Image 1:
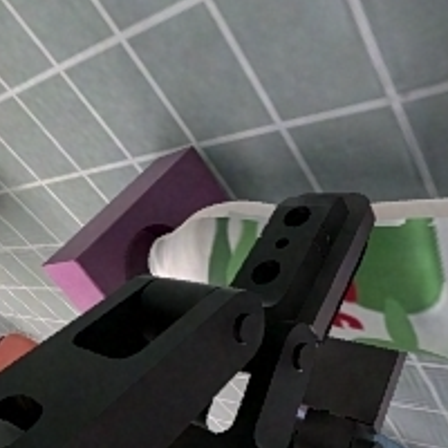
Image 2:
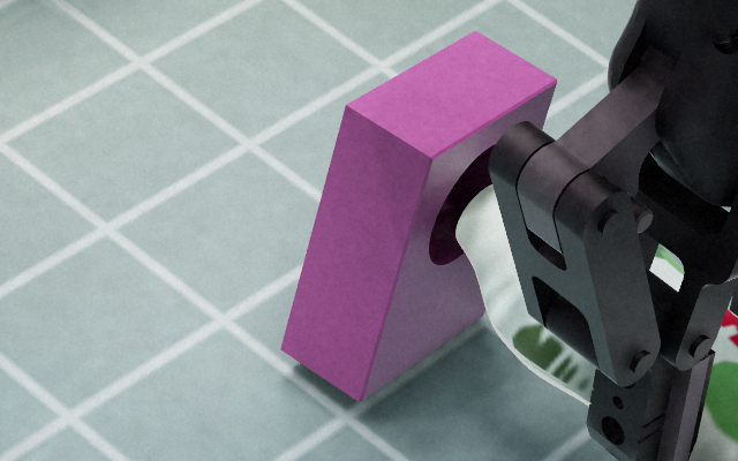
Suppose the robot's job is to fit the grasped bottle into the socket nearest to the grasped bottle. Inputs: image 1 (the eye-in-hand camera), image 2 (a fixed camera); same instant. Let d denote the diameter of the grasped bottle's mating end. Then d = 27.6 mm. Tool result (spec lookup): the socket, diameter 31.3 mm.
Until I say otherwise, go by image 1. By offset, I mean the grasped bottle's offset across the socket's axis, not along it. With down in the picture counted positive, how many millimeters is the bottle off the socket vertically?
-2.9 mm
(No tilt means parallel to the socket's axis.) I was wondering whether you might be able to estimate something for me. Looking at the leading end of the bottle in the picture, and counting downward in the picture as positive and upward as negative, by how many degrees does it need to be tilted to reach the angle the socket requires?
+8°
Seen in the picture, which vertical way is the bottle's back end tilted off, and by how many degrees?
Down, 8°
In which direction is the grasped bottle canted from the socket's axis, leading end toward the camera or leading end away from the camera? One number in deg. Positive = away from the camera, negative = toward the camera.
-7
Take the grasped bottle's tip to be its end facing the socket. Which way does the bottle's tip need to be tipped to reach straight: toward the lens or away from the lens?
Away from the lens, by 7°.
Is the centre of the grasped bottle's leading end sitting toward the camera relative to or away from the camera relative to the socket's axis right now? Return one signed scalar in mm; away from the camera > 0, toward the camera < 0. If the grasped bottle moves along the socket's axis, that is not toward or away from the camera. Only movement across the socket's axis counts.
0.5
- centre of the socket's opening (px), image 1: [161, 267]
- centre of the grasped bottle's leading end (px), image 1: [165, 259]
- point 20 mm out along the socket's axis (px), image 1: [199, 263]
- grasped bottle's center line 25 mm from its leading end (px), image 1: [220, 263]
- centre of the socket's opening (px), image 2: [472, 203]
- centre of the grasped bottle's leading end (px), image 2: [481, 211]
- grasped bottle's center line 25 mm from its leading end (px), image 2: [560, 276]
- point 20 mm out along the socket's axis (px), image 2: [545, 249]
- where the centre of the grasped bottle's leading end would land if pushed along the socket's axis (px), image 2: [475, 208]
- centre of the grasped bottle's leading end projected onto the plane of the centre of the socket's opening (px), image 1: [162, 259]
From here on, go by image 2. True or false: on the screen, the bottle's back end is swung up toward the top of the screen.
False
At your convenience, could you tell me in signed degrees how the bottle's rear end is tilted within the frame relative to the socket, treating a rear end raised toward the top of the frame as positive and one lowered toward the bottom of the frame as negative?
-7°
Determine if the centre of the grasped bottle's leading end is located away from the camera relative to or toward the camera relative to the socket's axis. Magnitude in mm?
away, 2.9 mm
